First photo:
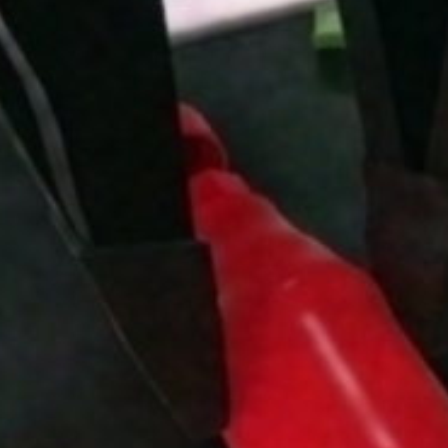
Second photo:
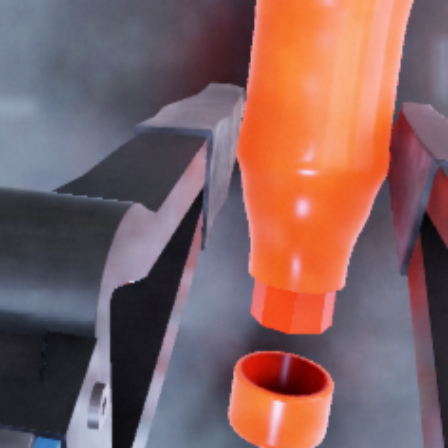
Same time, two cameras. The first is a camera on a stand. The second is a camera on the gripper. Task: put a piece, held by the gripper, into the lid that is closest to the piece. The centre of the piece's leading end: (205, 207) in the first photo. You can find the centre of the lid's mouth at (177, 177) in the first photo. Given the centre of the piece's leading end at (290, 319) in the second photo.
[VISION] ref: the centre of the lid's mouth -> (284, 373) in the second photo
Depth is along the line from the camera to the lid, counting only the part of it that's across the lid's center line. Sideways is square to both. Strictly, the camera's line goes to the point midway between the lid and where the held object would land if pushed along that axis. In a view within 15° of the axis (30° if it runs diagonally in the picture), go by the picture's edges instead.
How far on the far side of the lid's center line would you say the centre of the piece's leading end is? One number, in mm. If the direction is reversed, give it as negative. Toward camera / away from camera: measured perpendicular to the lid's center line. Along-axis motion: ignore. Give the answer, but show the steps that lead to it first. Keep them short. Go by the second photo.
The second photo: leading end at (290, 319), lid at (284, 373)
The first photo: leading end at (205, 207), lid at (177, 177)
Let g be the gap along the axis, d the offset away from the second photo's camera, and s the offset to the right in the second photo
s ≈ -0.4 mm
In the second photo it looks 10.6 mm out along the axis: 0.89 g + 0.45 d = 10.6
In the first photo it looks 1.4 mm across the axis (right is positive): -0.49 d - 0.87 s = 1.4
Solving: g = 13.0 mm, d = -2.1 mm
Final answer: -2.1
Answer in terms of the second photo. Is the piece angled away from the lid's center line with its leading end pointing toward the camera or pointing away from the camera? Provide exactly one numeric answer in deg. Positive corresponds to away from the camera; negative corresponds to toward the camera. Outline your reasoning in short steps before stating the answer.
If it were straight, the piece would be seen about 67° from end-on
It's seen about 69° from end-on
Its rear end leans 69 - 67 = 2° away from the camera, so its leading end points toward the camera
Final answer: -2
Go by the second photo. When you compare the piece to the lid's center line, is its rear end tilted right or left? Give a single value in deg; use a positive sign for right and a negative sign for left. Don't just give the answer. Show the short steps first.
Leading end at (290, 319)
50 mm back along its center line: (323, 69)
If it were straight, that would be at (329, 71)
The difference has a component of 5.8 px left
At about 5.39 px/mm, that's 5.8 / 5.39 = 1.1 mm
Its rear end leans asin(1.1 / 50) = 1° that way, so its leading end points right
Final answer: -1
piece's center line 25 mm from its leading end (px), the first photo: (266, 306)
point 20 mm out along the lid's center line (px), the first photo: (216, 242)
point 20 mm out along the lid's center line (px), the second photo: (298, 282)
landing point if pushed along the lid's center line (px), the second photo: (281, 378)
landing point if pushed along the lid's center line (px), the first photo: (180, 167)
